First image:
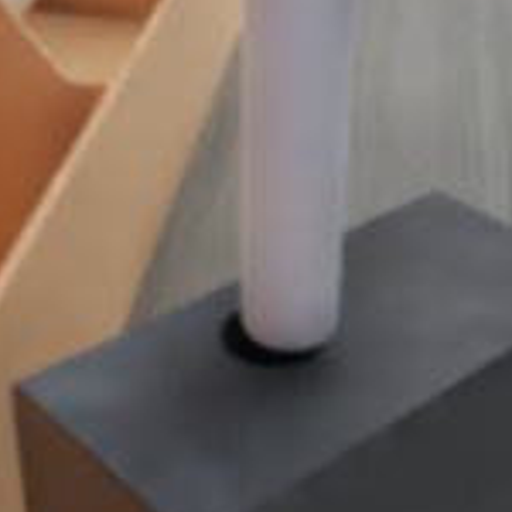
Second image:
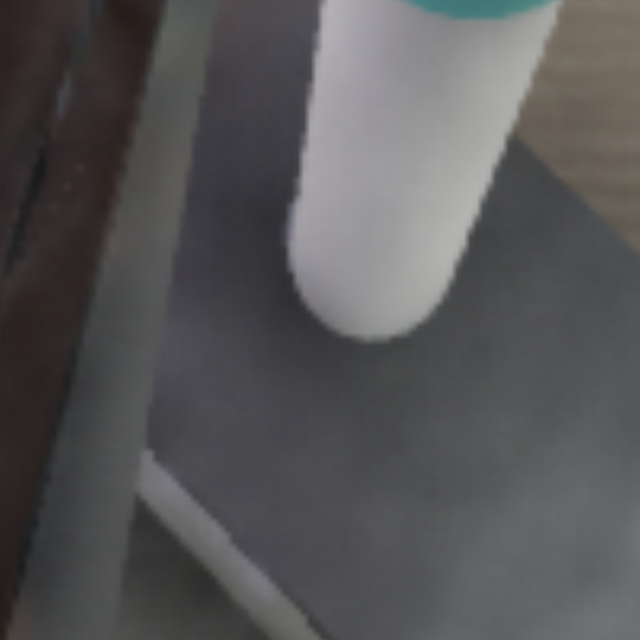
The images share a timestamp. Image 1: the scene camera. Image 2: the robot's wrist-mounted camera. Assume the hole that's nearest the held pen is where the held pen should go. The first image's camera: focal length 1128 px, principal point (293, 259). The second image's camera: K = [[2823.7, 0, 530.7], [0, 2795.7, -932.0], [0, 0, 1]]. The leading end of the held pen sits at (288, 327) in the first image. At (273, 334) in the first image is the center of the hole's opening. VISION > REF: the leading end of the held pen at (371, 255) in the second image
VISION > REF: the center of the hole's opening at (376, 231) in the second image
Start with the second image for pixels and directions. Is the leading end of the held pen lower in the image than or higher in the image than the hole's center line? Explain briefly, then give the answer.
Bottom at (371, 255), hole at (376, 231)
Gap along the axis ≈ 1.3 mm
Pushed straight in, it lands at (370, 259)
Its miss has a component of 28.1 px down in the image
Scale that way ≈ 17.01 px/mm
Offset = 28.1 / 17.01 = 1.7 mm
So: Lower
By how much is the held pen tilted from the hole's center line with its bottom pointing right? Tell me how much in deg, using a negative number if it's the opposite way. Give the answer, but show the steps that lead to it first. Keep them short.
Bottom at (371, 255)
50 mm back along its center line: (423, 60)
If it were straight, that would be at (418, 72)
The difference has a component of 4.1 px right
At about 21.3 px/mm, that's 4.1 / 21.3 = 0.2 mm
Its top leans asin(0.2 / 50) = 0° that way
So: 0
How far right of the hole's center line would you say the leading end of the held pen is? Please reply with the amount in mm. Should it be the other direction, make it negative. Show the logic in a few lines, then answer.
Bottom at (371, 255), hole at (376, 231)
Gap along the axis ≈ 1.3 mm
Pushed straight in, it lands at (370, 259)
Its miss has a component of 5.2 px left
Scale that way ≈ 16.05 px/mm
Offset = 5.2 / 16.05 = 0.3 mm
So: -0.3
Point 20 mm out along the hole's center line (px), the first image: (279, 165)
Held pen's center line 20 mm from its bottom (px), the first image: (294, 155)
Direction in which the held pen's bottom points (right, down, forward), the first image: [-0.03, 0.85, 0.53]
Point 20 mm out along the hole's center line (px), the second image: (392, 167)
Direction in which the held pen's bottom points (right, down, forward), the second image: [-0.10, 0.54, 0.84]
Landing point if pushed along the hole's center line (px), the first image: (288, 337)
